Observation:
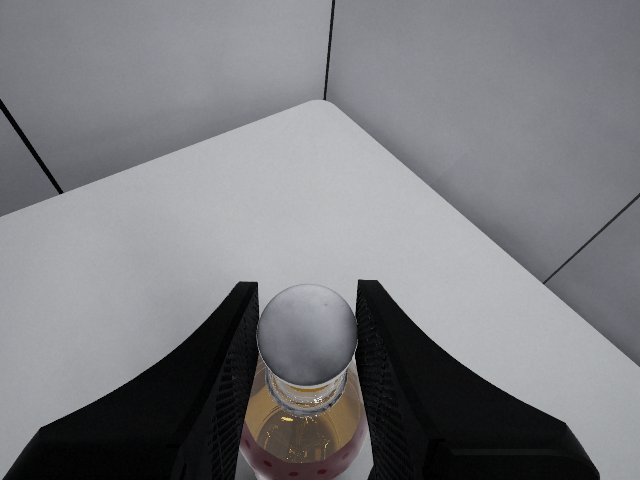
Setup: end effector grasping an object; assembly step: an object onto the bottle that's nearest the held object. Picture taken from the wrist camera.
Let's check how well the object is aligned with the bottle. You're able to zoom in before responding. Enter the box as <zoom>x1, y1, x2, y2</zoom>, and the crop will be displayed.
<zoom>220, 250, 390, 420</zoom>
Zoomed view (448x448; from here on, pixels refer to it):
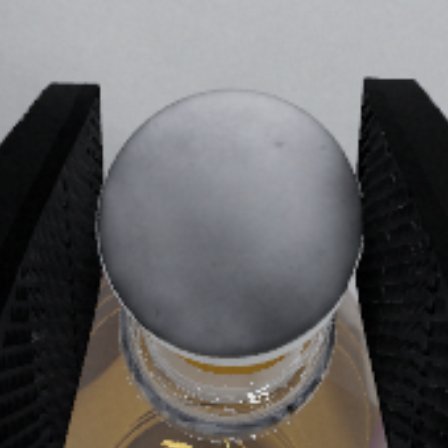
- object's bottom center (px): [233, 235]
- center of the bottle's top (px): [233, 283]
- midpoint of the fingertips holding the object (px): [232, 146]
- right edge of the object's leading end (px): [356, 249]
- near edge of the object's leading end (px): [217, 365]
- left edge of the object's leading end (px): [112, 220]
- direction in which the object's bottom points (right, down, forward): [0.00, 0.42, 0.91]
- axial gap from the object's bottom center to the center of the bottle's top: 9.5 mm
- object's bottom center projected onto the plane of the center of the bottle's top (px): [230, 263]
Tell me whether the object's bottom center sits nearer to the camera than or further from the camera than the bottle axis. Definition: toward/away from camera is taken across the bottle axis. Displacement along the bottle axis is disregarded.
further
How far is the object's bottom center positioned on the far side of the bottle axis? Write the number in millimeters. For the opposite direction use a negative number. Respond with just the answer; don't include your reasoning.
2.6
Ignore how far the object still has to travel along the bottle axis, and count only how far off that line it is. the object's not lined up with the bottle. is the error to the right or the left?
to the left
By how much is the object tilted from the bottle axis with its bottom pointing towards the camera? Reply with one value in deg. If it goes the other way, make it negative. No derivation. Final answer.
-11
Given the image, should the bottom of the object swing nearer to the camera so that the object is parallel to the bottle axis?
yes
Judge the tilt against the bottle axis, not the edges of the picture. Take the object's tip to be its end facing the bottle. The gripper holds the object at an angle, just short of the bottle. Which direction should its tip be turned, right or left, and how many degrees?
Left, 3 degrees
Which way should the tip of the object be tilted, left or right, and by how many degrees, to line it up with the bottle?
Left, 3 degrees
